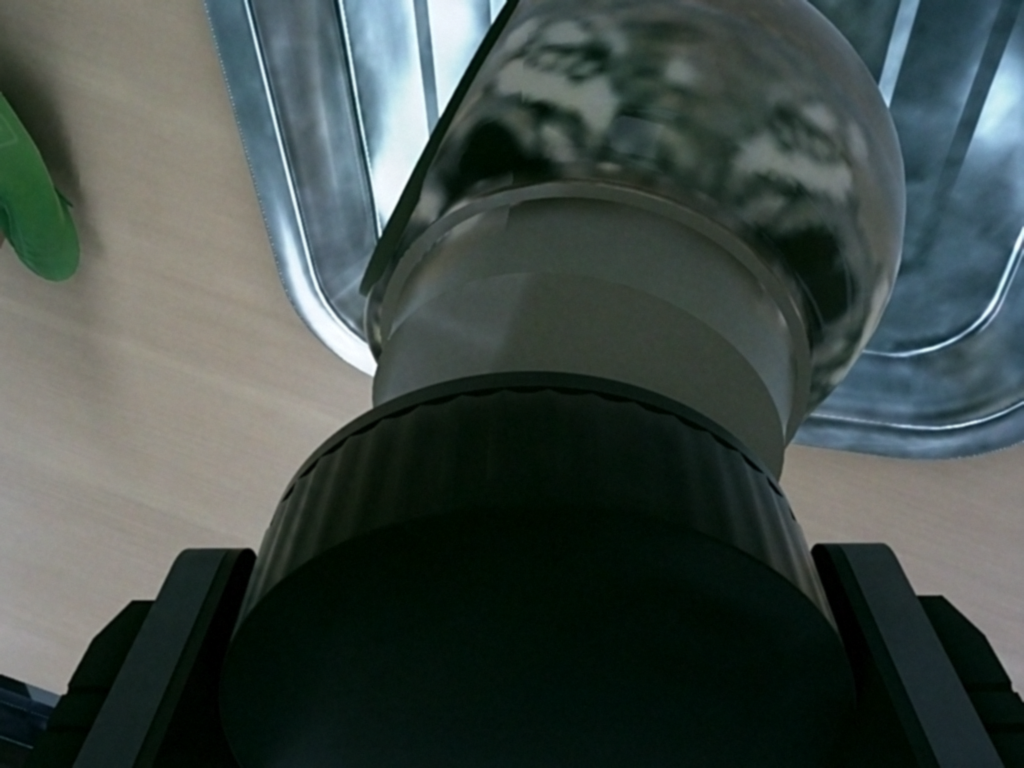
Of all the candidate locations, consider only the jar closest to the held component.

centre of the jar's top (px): [566, 445]
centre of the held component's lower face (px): [532, 592]
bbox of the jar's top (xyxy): [371, 271, 783, 570]
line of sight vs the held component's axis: 48°
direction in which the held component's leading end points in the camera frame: [0.02, -0.54, 0.84]
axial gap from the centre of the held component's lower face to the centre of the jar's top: 19.6 mm
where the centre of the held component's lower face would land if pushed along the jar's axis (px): [563, 471]
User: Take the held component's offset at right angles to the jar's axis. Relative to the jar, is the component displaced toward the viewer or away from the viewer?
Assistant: Away from the viewer
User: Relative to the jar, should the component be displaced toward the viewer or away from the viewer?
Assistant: Toward the viewer
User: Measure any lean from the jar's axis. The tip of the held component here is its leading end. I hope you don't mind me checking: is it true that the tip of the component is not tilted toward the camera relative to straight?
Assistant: Yes
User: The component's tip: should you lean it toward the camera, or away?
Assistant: toward
